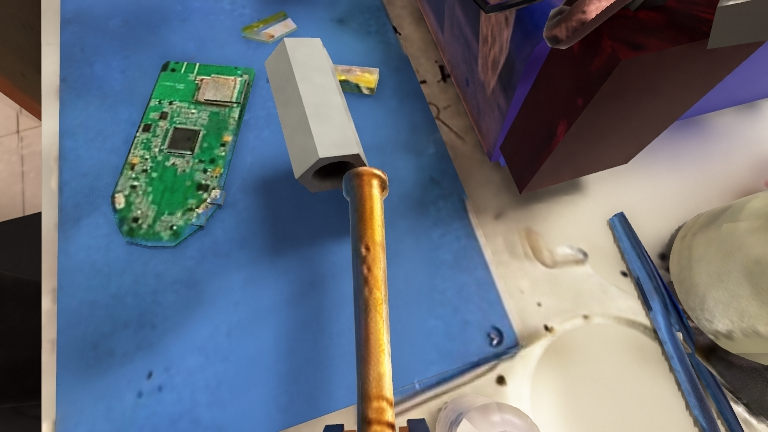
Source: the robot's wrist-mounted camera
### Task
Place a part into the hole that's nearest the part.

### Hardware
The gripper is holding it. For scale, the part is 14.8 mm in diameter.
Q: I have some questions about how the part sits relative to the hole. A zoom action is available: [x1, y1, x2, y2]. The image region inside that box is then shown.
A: [250, 90, 500, 340]
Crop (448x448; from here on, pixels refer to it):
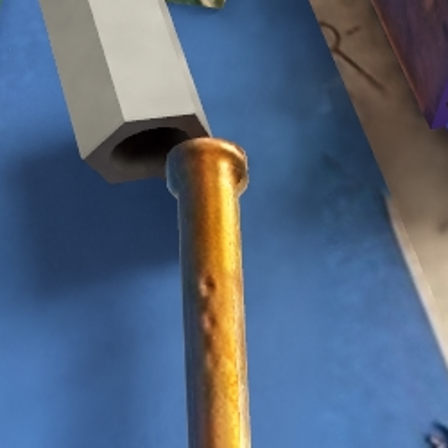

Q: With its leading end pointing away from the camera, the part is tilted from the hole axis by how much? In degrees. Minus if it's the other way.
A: +7

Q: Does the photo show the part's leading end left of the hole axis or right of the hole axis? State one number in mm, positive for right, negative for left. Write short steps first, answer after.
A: Leading end at (206, 154), hole at (150, 150)
Gap along the axis ≈ 3.9 mm
Pushed straight in, it lands at (200, 137)
Its miss has a component of 51.6 px right
Scale that way ≈ 5.32 px/mm
Offset = 51.6 / 5.32 = 9.7 mm
So: +9.7

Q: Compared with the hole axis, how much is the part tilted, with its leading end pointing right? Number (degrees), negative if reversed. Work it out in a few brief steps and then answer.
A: Leading end at (206, 154)
50 mm back along its center line: (218, 426)
If it were straight, that would be at (296, 416)
The difference has a component of 76.8 px left
At about 6.34 px/mm, that's 76.8 / 6.34 = 12.1 mm
Its back end leans asin(12.1 / 50) = 14° that way, so its leading end points right
So: +14

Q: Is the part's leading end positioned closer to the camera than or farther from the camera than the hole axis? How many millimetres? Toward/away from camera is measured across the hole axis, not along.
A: Farther, 0.9 mm
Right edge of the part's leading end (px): (246, 150)
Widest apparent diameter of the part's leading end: 80 px
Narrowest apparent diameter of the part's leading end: 44 px
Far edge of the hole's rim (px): (157, 168)
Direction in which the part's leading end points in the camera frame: [-0.06, -0.89, 0.46]
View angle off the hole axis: 62 deg
